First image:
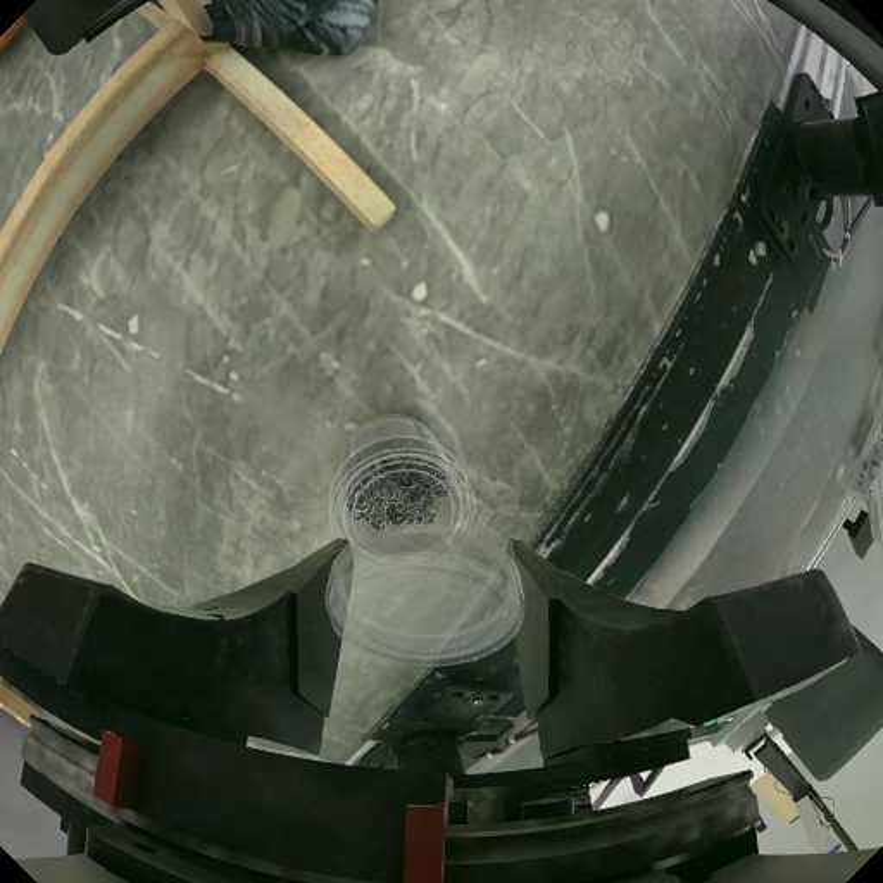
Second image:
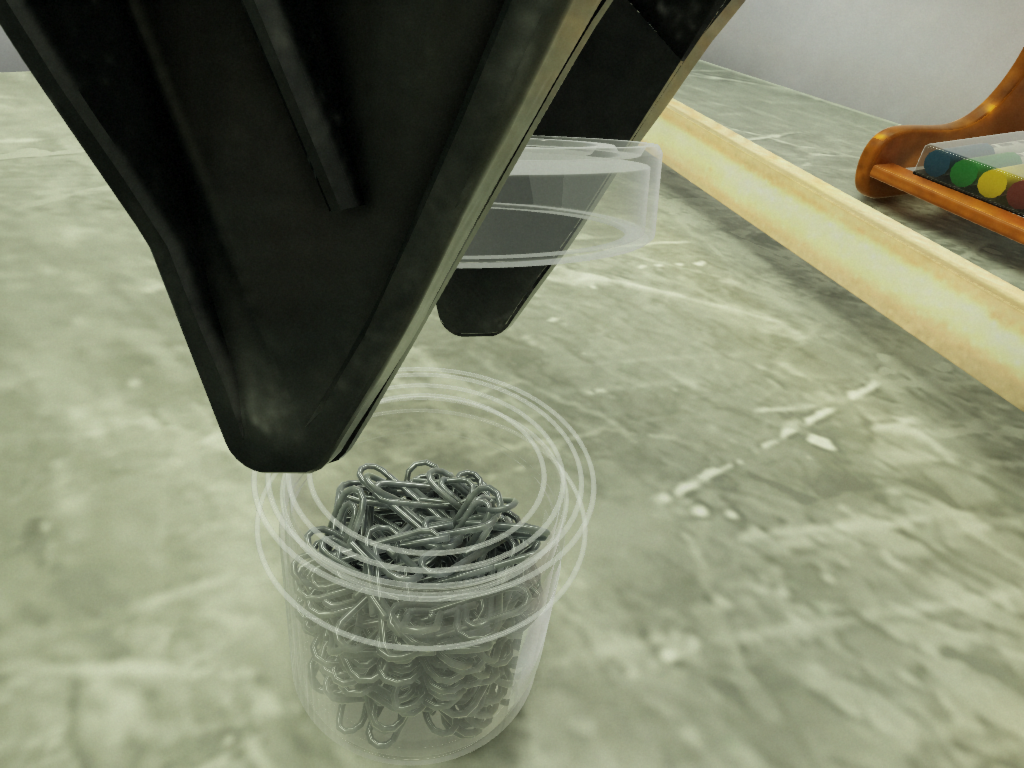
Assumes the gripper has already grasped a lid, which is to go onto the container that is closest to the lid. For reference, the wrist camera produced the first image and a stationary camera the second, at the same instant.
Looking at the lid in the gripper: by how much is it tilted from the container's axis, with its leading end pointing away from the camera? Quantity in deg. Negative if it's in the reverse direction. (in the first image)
-8

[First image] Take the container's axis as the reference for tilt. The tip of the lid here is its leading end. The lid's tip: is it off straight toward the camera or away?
Toward, by 8°.

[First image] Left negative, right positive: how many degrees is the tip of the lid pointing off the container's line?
14°

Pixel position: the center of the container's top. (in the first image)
(404, 517)

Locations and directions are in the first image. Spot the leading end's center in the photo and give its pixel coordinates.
(425, 590)

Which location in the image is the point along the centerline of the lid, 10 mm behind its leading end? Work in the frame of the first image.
(424, 616)

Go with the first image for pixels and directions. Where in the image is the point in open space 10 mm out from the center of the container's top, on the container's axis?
(407, 531)

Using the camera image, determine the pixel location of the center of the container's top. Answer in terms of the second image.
(429, 461)

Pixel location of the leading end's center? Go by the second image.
(442, 228)

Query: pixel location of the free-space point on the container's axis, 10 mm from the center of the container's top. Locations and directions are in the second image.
(432, 416)

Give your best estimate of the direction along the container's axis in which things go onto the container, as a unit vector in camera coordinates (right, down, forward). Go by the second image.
[-0.11, 0.81, 0.57]

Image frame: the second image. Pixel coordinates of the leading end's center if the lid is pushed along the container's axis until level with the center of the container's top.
(428, 462)

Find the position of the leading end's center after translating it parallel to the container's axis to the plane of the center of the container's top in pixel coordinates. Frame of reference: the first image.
(405, 517)

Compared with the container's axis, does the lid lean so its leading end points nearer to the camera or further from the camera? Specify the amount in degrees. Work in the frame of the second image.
15° nearer

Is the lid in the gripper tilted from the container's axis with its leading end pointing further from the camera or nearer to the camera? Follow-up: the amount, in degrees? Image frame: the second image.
15° nearer
